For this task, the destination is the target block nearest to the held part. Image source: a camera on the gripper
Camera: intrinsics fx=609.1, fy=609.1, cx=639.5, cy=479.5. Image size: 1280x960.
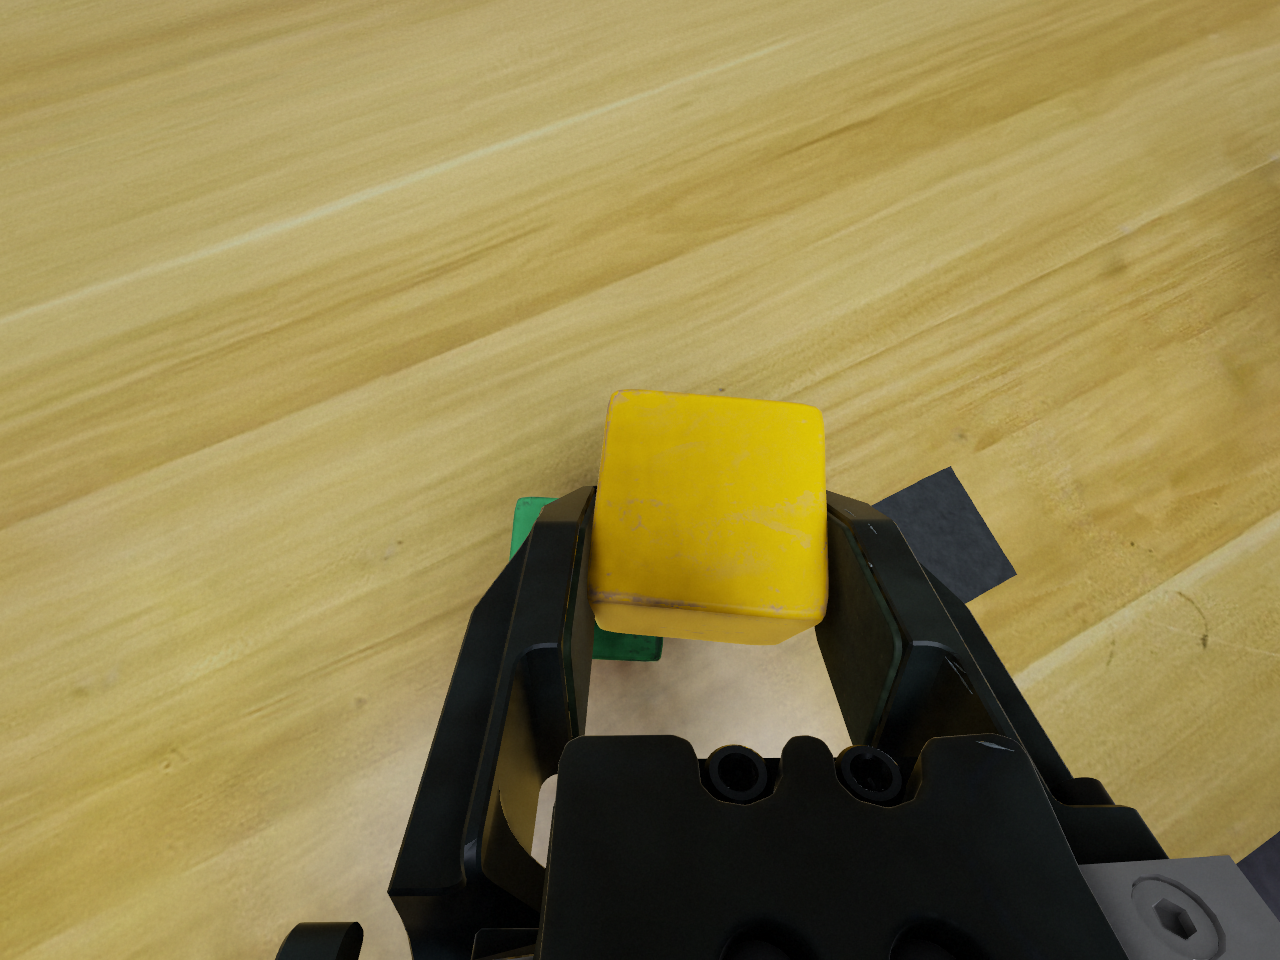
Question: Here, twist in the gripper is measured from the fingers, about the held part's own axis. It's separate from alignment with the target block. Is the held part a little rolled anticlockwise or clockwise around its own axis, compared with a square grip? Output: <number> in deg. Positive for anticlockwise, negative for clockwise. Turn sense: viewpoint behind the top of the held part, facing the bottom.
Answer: -6
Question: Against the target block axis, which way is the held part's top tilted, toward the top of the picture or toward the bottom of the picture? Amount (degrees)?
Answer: 6 deg up
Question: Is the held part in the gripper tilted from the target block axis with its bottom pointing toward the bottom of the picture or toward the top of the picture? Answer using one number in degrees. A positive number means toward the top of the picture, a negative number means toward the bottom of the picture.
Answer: -6
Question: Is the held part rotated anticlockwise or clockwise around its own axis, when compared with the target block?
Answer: Clockwise
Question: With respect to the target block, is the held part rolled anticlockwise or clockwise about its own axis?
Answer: Clockwise
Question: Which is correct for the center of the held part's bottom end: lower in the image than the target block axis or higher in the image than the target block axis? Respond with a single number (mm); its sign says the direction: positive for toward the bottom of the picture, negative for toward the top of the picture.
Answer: -4.1
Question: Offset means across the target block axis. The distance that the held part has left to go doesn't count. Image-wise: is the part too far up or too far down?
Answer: Too far up
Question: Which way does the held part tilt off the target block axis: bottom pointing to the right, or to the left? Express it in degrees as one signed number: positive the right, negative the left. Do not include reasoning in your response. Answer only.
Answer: +3
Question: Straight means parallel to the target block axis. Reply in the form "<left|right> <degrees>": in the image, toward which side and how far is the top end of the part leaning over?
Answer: left 3
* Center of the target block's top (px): (586, 576)
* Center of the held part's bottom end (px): (691, 552)
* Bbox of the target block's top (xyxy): [497, 493, 669, 663]
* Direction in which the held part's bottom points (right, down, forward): [-0.01, 0.36, 0.93]
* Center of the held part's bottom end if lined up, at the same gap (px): (585, 568)
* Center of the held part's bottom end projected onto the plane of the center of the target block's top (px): (683, 560)
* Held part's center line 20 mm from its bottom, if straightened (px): (705, 536)
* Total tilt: 6 deg
